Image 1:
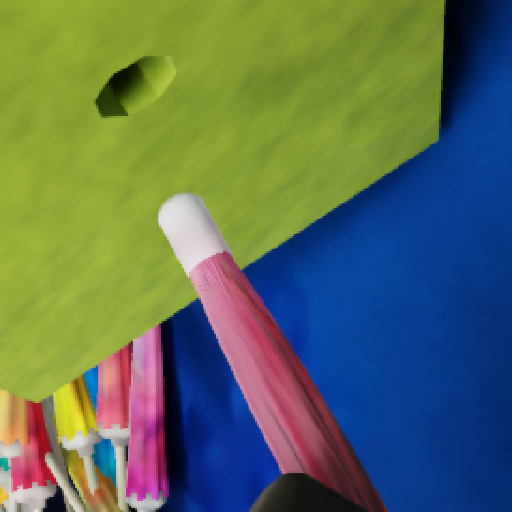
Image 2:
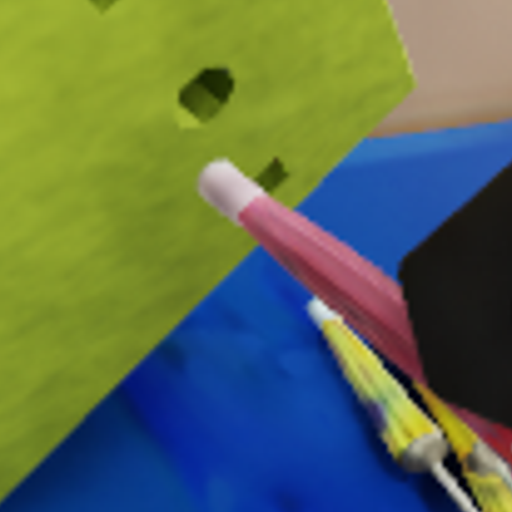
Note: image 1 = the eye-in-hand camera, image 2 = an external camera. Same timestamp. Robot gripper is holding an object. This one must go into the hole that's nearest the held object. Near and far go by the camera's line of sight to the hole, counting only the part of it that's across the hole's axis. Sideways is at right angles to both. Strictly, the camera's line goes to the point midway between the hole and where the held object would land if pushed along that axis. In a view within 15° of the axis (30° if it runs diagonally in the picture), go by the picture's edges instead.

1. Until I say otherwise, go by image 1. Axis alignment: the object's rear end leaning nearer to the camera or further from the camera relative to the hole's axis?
nearer

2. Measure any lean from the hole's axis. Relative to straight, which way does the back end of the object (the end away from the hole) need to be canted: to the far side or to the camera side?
Far side

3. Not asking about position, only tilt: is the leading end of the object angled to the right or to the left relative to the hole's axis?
right

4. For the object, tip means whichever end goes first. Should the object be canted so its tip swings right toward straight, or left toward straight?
Left

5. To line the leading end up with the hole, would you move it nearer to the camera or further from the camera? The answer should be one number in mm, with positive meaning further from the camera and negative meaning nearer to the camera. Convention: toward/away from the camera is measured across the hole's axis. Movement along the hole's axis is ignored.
-7.0

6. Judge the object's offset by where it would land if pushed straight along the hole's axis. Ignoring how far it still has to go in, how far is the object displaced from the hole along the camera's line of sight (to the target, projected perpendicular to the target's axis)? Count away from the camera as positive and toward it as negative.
+7.0 mm
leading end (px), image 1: (175, 201)
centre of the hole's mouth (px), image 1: (136, 87)
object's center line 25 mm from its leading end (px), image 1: (291, 414)
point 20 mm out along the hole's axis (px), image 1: (237, 241)
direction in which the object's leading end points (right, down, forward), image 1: [-0.44, -0.76, 0.48]
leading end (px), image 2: (208, 174)
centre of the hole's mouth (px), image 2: (204, 97)
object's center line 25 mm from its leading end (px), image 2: (358, 293)
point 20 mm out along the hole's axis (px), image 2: (312, 191)
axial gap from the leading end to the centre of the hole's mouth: 10.2 mm
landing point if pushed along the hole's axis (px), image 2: (154, 125)
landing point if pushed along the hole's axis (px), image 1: (129, 129)

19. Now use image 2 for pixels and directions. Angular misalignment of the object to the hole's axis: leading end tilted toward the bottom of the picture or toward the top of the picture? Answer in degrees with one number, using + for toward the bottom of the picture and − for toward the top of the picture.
+3

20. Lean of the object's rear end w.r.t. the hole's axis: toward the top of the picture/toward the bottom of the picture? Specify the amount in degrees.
up, 3°
